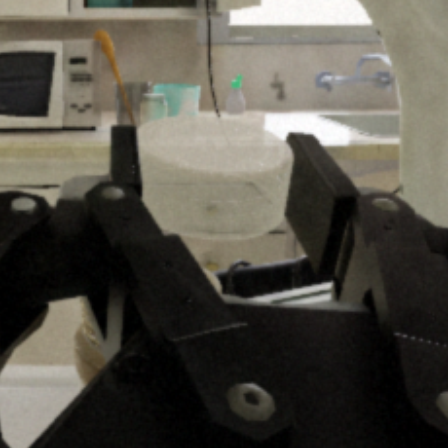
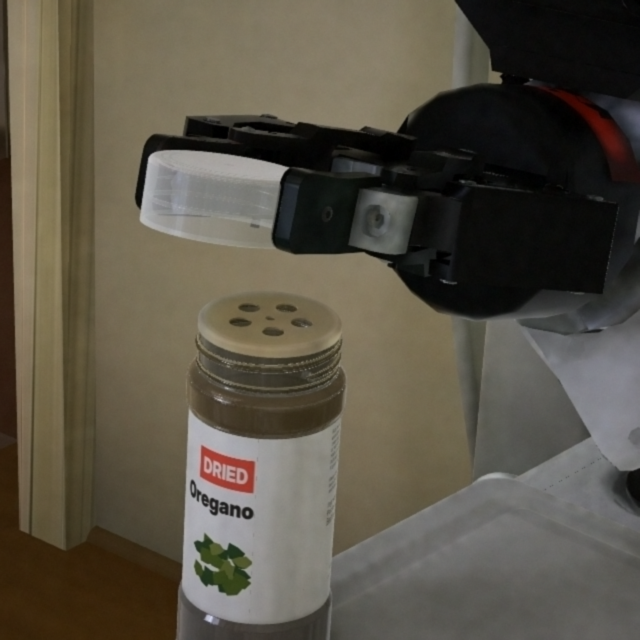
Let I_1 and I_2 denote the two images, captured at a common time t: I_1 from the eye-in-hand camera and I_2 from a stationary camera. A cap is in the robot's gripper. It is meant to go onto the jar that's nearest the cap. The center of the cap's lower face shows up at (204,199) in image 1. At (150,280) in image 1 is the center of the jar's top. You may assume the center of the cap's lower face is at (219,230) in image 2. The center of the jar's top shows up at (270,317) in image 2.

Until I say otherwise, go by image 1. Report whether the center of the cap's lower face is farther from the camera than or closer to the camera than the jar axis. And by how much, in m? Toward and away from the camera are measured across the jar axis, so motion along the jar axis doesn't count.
0.006 m farther
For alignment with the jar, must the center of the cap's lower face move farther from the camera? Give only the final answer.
No
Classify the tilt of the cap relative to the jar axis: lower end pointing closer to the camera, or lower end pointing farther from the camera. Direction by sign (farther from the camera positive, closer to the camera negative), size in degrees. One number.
13
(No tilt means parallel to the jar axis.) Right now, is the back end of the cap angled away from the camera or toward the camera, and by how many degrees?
Toward the camera, 13 degrees
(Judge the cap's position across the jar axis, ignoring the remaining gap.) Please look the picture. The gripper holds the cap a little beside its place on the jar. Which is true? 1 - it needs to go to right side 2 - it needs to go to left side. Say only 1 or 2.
2
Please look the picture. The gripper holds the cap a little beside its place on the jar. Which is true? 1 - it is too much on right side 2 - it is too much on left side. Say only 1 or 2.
1
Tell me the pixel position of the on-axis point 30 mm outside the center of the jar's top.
(149,177)
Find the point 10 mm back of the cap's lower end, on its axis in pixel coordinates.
(207,167)
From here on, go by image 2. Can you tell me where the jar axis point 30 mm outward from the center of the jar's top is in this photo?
(274,215)
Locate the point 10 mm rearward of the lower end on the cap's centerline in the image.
(224,194)
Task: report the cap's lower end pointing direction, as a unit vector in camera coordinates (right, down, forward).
[-0.15, 0.97, 0.20]
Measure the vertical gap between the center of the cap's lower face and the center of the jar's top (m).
0.022
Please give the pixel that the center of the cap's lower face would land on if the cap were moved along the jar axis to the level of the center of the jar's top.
(216,305)
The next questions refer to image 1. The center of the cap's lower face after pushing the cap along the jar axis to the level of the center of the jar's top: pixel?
(203,274)
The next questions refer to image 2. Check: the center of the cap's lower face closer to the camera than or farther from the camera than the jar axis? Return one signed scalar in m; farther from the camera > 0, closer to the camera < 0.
0.007
